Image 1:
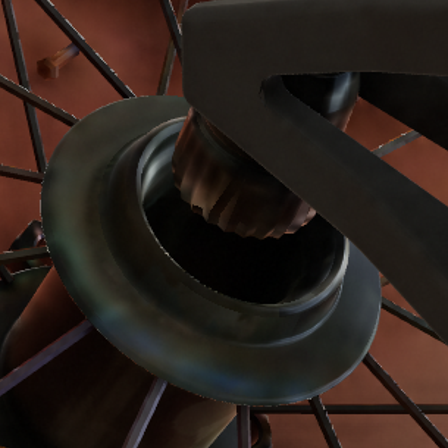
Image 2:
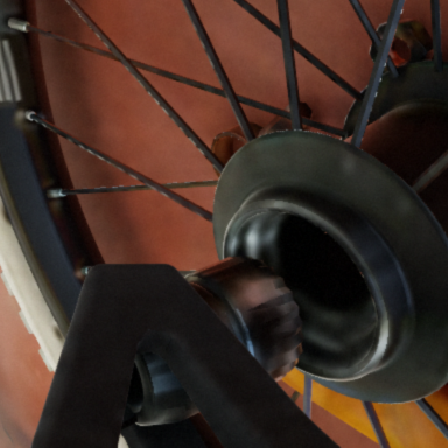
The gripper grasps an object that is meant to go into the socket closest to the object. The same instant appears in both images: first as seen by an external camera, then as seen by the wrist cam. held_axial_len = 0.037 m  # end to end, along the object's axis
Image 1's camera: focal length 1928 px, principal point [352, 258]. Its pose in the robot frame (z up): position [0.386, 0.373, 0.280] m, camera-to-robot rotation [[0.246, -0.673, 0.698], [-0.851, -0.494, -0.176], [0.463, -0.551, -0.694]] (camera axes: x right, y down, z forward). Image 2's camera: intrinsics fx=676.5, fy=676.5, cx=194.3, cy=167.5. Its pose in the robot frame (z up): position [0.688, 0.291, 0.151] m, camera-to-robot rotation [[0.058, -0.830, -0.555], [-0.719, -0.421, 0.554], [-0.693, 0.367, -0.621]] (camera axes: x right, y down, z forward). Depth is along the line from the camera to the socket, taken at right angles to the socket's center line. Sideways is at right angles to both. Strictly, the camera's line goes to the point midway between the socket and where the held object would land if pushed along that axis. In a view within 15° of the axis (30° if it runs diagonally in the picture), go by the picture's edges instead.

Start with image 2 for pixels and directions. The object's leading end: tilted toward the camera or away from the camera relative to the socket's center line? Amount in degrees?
0 degrees
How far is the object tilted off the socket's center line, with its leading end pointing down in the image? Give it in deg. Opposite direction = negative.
12
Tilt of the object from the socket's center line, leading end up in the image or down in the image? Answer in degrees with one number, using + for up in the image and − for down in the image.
-12
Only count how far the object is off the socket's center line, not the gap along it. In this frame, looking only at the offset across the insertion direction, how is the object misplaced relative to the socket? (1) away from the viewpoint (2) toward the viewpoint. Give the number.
1
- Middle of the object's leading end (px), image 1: [241, 190]
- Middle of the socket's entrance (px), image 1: [242, 210]
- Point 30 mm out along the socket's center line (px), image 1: [329, 93]
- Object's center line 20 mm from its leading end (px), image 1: [281, 93]
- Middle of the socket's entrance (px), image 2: [295, 294]
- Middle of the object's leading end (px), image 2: [264, 312]
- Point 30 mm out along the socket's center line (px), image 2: [184, 383]
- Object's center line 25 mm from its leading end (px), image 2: [153, 361]
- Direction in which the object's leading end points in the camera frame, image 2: [0.80, -0.21, 0.56]
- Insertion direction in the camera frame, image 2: [0.69, -0.37, 0.62]
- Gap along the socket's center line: 6.1 mm
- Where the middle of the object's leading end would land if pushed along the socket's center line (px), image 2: [284, 296]
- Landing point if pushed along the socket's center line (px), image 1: [225, 213]
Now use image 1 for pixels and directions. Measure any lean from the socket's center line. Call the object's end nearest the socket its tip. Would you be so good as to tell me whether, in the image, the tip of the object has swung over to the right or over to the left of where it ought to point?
It has swung 11° over to the right.
